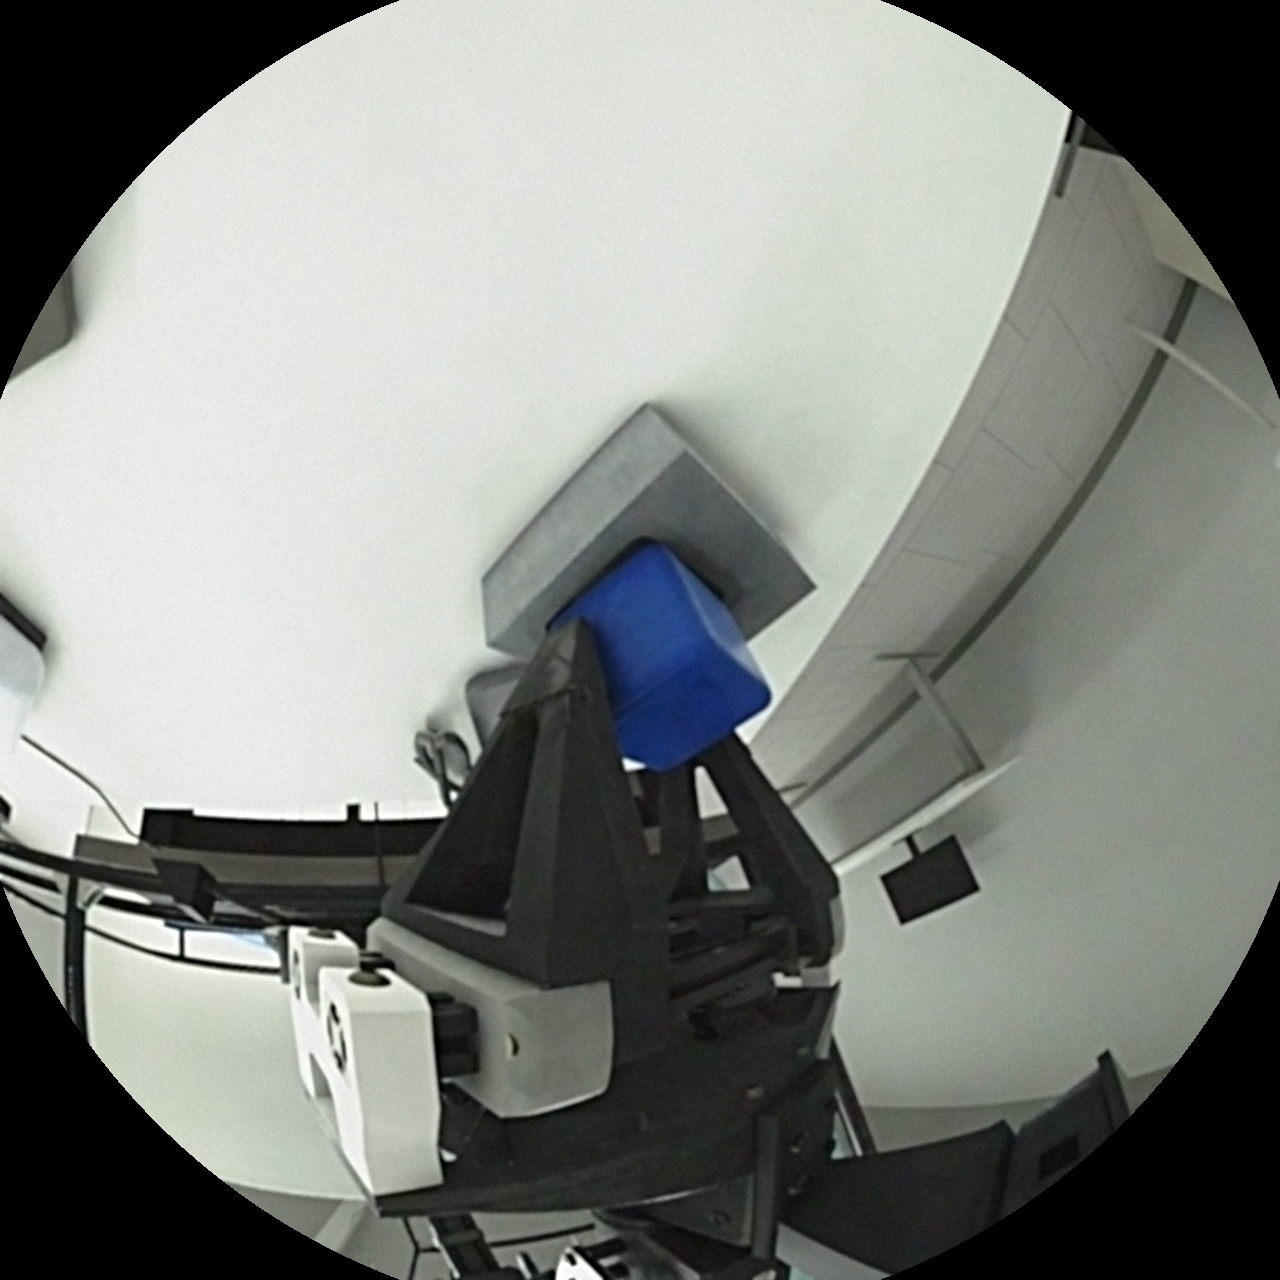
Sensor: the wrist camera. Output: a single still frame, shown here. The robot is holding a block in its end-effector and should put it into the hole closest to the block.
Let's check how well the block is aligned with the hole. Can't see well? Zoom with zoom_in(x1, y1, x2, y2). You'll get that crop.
zoom_in(440, 470, 760, 790)
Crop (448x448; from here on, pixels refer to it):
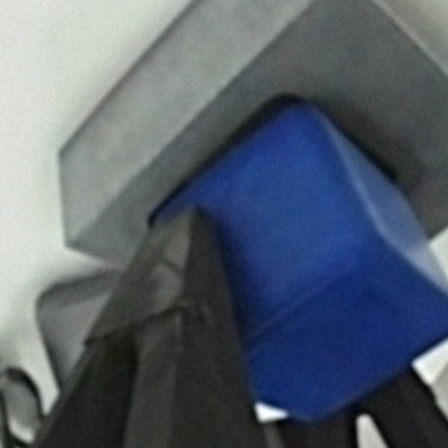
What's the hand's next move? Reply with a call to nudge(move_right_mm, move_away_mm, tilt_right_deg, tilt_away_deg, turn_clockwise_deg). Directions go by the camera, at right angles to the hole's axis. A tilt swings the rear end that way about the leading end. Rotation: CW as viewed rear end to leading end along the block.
nudge(0.1, 0.3, 0, 1, -6)
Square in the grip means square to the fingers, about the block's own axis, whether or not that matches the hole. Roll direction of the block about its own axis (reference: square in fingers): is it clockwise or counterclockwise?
clockwise
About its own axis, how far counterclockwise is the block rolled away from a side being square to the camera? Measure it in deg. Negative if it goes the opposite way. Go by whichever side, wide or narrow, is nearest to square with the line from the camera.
23
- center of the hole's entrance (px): x=277, y=198
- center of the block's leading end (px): x=278, y=200
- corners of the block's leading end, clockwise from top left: x=147, y=215, x=296, y=93, x=395, y=188, x=263, y=283
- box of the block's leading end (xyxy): [147, 93, 395, 283]
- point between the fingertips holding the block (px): x=273, y=267
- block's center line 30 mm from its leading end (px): x=323, y=315
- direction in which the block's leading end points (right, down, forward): [-0.27, -0.73, 0.63]
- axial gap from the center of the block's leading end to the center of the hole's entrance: 0.7 mm
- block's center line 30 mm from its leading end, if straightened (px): x=324, y=317
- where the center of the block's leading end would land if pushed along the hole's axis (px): x=277, y=198
